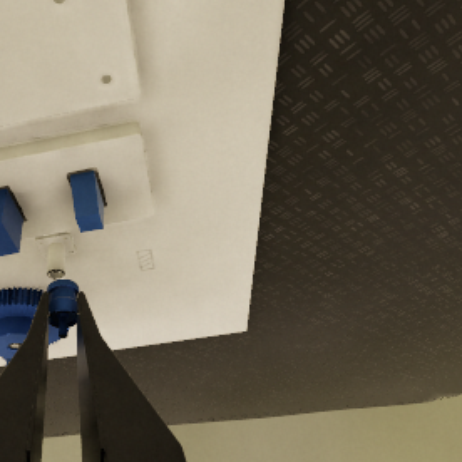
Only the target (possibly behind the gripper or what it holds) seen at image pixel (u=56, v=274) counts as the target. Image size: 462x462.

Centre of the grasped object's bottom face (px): (63,288)
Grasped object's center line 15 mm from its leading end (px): (62,319)
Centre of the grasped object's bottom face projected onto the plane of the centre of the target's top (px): (63,271)
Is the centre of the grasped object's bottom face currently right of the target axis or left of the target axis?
Right
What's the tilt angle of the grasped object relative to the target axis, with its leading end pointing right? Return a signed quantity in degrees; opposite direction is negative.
1
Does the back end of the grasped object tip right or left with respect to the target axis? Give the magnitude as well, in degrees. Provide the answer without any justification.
1 degree left
